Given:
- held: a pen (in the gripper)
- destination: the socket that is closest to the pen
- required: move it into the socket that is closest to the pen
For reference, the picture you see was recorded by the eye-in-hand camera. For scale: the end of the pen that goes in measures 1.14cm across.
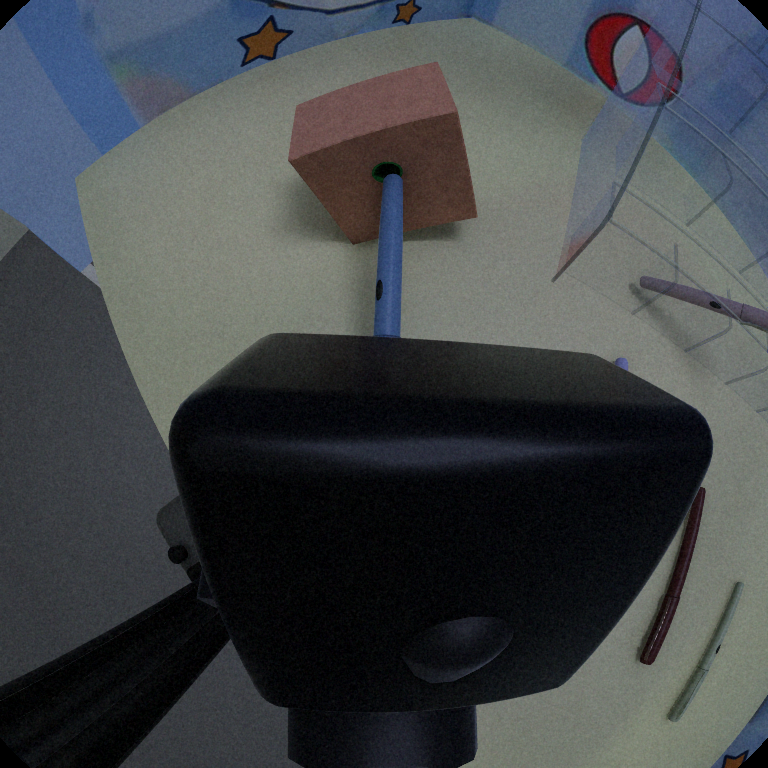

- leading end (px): [393, 177]
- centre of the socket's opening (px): [387, 172]
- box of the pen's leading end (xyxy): [384, 172, 402, 182]
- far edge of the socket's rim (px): [388, 181]
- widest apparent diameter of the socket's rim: 26 px
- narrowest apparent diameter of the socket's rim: 18 px
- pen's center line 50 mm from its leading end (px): [389, 264]
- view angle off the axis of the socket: 43.4°
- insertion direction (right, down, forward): [-0.07, -0.97, 0.23]
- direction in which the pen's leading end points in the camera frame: [0.04, -1.00, 0.04]
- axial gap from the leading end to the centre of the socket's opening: 2.4 mm
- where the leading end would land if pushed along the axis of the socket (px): [392, 174]
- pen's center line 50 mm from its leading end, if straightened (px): [402, 255]
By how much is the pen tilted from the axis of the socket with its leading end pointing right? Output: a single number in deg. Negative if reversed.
7.3
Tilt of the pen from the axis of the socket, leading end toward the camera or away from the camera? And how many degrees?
toward, 10.3°
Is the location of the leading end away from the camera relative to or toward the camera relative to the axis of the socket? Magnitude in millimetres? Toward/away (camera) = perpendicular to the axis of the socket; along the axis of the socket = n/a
away, 2.1 mm
